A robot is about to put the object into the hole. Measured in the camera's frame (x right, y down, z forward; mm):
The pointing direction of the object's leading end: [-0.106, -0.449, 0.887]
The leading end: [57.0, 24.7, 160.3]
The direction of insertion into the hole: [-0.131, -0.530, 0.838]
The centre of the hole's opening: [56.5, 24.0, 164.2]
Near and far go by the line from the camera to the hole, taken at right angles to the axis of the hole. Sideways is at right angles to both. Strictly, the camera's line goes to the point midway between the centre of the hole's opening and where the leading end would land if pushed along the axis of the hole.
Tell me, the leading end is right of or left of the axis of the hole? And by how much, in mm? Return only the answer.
0.9 mm right

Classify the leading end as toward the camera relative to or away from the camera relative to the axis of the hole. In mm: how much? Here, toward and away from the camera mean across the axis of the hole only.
1.3 mm toward

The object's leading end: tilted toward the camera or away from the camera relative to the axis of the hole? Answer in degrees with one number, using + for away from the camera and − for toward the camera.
5
